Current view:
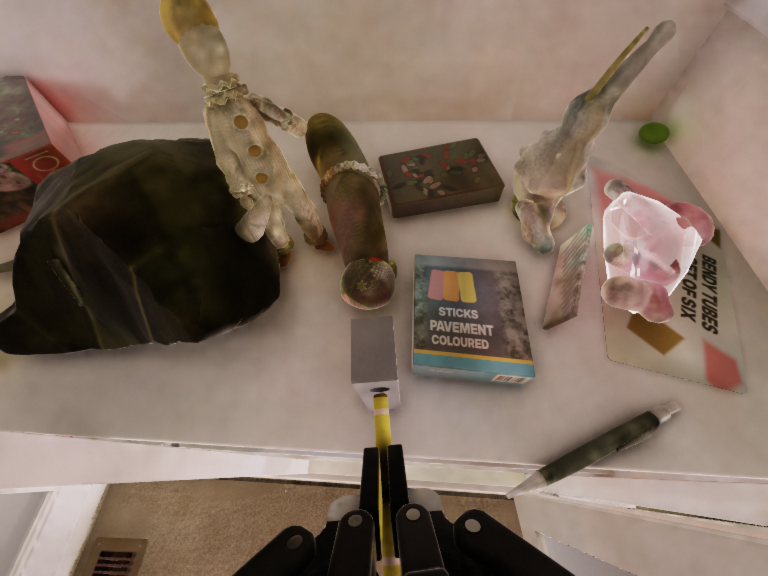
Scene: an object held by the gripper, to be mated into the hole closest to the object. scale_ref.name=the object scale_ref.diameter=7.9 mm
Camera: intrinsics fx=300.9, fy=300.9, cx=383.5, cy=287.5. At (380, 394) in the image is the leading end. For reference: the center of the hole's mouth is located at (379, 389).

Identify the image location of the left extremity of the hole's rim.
(369, 390)
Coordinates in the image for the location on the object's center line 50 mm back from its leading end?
(388, 508)
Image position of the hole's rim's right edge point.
(389, 389)
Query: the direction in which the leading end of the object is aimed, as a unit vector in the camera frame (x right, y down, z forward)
[-0.08, -0.85, 0.52]
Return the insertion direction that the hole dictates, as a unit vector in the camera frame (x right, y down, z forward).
[-0.06, -0.85, 0.52]
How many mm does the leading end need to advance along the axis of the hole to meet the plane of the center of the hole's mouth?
3.0 mm
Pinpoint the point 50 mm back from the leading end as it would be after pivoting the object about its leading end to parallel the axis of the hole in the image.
(386, 508)
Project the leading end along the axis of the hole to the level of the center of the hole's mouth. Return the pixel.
(379, 388)
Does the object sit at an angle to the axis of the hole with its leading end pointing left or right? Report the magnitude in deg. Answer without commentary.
Left, 0.8°
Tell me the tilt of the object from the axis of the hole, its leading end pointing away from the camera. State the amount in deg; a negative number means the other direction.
-0.1
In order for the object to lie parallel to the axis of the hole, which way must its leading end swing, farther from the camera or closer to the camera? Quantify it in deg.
Farther, 0.1°
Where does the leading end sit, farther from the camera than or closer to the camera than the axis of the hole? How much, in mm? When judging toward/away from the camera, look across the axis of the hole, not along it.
Can't tell exactly from this view: somewhere between 7.0 mm closer and 4.0 mm farther. A closer look or another angle would help.
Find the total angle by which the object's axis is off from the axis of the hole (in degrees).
0.8°
